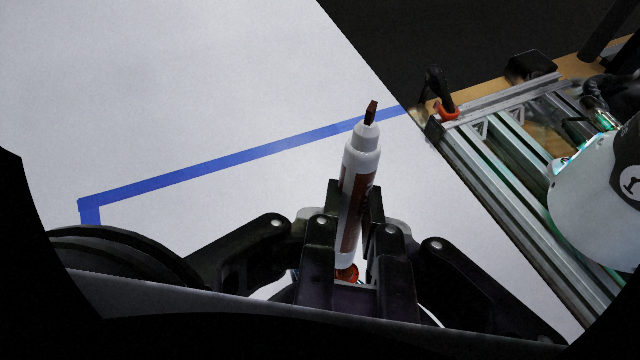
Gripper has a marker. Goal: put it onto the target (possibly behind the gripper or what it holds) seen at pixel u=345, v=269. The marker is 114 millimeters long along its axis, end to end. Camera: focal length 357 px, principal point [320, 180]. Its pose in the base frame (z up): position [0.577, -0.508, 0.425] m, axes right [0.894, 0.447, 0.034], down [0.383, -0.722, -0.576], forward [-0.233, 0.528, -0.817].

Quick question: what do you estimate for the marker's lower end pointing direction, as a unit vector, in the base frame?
[0.04, -0.19, -0.98]
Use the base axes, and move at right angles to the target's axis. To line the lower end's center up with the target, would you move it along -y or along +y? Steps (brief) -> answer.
Move right ≈ 5.4 mm, along [0.98, 0.22, 0.00]
Move to the far side ≈ -5.7 mm, along [-0.22, 0.98, 0.00]
y: 5.4 × 0.22 + -5.7 × 0.98 = -4.4 mm
Answer: -y
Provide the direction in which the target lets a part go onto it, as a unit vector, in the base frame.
[0.00, 0.00, -1.00]
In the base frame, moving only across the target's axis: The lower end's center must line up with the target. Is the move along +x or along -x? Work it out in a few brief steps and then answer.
Move right ≈ 5.4 mm, along [0.98, 0.22, 0.00]
Move to the far side ≈ -5.7 mm, along [-0.22, 0.98, 0.00]
x: 5.4 × 0.98 + -5.7 × -0.22 = 6.5 mm
Answer: +x
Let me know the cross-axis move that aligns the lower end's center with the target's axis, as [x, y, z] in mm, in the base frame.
[6.5, -4.4, 0.0]
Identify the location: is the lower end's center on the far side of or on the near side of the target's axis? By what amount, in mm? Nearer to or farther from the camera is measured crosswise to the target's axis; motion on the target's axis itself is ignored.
5.7 mm to the far side
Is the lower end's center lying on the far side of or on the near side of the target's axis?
far side
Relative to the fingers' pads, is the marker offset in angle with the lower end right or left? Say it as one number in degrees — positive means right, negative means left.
0
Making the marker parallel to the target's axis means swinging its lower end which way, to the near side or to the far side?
far side
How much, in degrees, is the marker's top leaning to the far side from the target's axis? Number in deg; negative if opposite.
11
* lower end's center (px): [339, 257]
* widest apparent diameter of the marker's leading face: 28 px
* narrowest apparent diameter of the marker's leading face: 23 px
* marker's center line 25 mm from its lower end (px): [344, 233]
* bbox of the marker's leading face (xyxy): [325, 245, 353, 269]
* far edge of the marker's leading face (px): [342, 245]
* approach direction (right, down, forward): [-0.03, 0.58, 0.82]
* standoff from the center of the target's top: 4.0 mm
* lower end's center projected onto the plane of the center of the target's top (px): [339, 259]
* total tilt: 11 degrees
